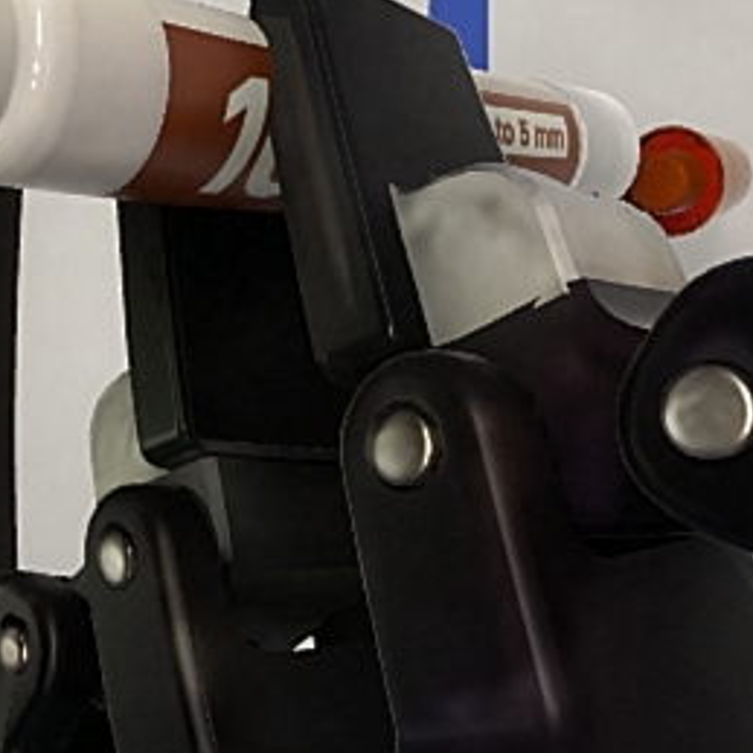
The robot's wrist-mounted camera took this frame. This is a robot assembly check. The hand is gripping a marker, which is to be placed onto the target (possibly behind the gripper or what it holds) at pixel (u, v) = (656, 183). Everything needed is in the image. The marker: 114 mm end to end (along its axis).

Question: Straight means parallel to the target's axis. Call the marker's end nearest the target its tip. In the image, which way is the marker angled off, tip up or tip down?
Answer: Tip down
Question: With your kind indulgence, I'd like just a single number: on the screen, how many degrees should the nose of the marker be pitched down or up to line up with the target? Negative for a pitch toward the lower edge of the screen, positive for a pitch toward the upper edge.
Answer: +2.4°
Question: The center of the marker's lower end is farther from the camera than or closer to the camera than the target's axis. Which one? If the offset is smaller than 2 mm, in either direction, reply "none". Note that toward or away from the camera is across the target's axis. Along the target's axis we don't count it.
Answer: none
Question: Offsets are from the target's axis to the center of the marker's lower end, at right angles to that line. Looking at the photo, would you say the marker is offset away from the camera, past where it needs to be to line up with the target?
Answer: Yes
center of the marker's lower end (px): (581, 152)
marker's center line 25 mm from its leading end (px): (486, 144)
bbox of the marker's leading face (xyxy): [525, 89, 640, 215]
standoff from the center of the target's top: 23.2 mm
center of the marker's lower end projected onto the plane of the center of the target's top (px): (646, 150)
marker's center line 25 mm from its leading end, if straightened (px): (487, 153)
